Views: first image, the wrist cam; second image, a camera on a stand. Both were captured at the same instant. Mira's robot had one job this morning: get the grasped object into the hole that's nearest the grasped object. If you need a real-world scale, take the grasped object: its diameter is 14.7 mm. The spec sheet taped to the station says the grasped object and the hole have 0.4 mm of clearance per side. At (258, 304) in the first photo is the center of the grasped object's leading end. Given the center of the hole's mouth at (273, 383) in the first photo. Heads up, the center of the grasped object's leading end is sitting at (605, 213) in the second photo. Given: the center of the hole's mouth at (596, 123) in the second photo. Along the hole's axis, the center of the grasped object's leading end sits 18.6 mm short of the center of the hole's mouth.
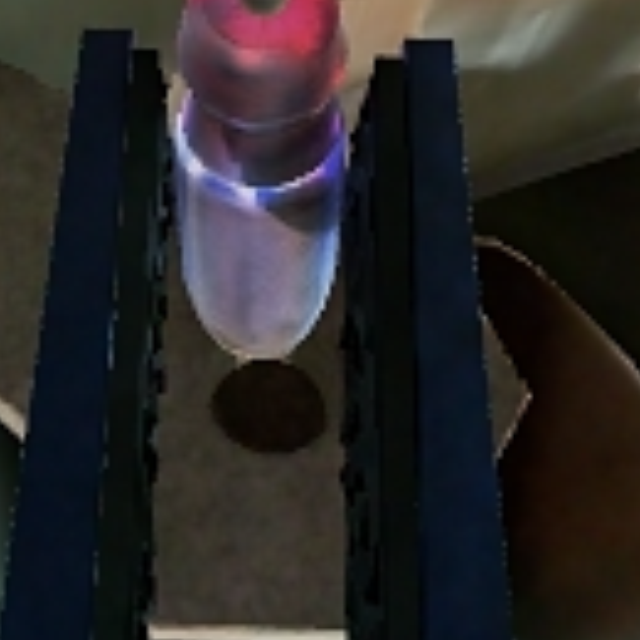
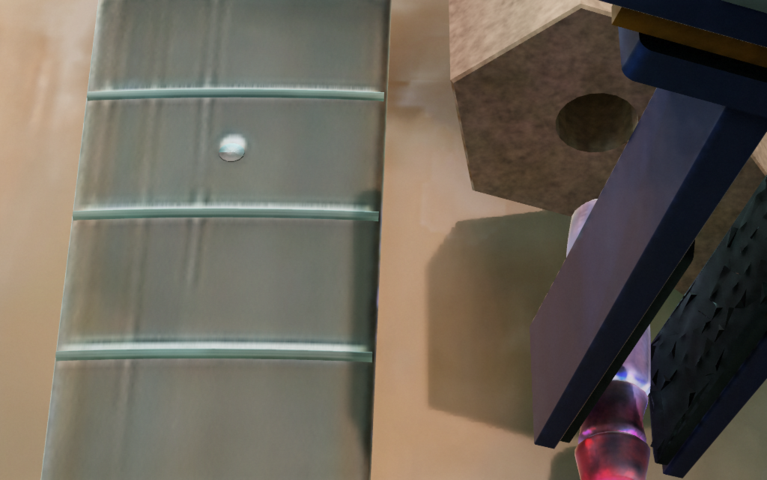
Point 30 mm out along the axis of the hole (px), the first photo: (285, 321)
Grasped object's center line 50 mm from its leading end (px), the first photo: (262, 48)
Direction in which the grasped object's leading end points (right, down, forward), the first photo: [-0.03, 0.58, 0.81]
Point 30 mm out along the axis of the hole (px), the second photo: (606, 241)
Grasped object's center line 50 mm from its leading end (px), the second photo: (612, 452)
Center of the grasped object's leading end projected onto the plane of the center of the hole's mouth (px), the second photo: (599, 141)
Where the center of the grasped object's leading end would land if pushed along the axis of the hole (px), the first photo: (254, 343)
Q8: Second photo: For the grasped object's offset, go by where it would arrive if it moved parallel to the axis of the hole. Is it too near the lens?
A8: No
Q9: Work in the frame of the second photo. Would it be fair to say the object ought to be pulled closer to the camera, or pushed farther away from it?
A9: pulled
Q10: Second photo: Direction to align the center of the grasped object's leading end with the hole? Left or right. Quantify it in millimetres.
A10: Left, 0.1 mm
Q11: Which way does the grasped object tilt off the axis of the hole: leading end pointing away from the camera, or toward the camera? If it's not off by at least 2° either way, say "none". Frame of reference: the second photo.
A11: Toward
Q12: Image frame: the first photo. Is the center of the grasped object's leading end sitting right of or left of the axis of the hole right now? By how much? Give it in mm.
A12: Left, 2.3 mm
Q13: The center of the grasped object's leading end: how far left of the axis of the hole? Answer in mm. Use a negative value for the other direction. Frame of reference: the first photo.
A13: 2.3
